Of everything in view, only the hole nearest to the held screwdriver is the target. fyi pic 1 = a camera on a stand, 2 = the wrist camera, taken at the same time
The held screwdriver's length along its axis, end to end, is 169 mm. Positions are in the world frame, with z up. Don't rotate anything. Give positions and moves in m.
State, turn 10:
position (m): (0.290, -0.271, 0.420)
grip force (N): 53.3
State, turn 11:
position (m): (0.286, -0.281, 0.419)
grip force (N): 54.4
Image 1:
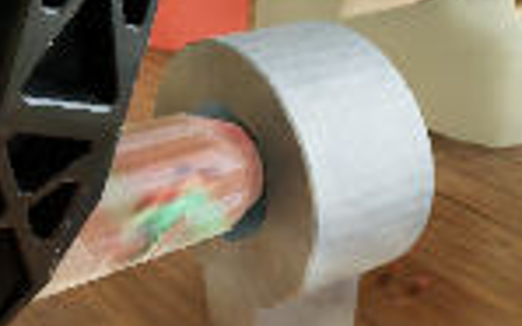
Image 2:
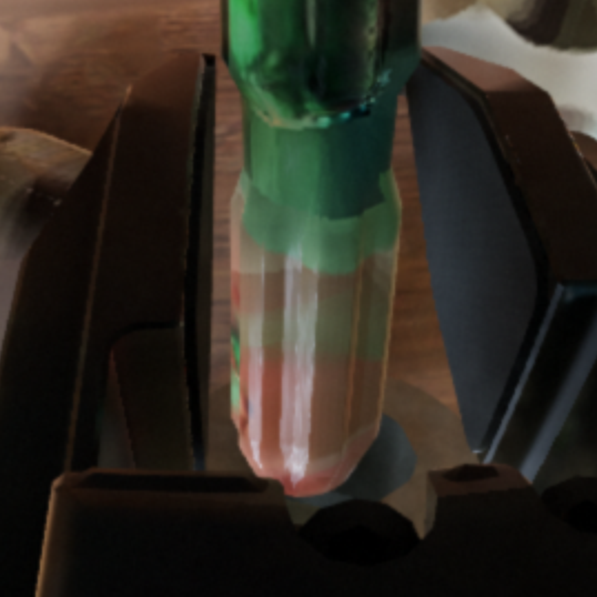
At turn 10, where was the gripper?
(0.290, -0.271, 0.420)
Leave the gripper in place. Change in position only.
(0.000, 0.000, 0.000)
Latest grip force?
54.4 N
